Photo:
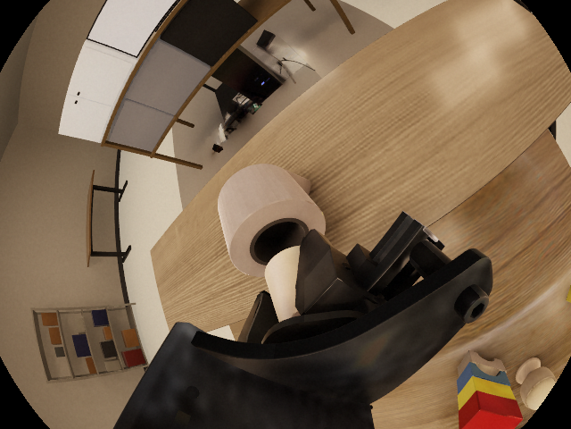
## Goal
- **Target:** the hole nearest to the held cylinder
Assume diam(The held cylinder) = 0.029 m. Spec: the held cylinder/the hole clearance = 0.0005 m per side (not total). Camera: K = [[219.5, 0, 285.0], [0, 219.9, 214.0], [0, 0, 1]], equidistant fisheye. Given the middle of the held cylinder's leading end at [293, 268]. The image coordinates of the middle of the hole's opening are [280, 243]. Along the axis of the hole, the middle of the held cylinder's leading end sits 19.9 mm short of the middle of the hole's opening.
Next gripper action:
Tilt the held cylinder's tail end 3 deg right and 6 deg away from the camera, pivoting on its leading end. Move the held cylinder 2.4 mm away from the camera. Then slide it straight in.
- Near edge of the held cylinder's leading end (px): [283, 249]
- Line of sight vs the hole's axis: 49 deg
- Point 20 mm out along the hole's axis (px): [295, 270]
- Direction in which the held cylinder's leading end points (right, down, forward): [-0.28, -0.52, 0.81]
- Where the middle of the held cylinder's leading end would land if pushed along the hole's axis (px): [279, 241]
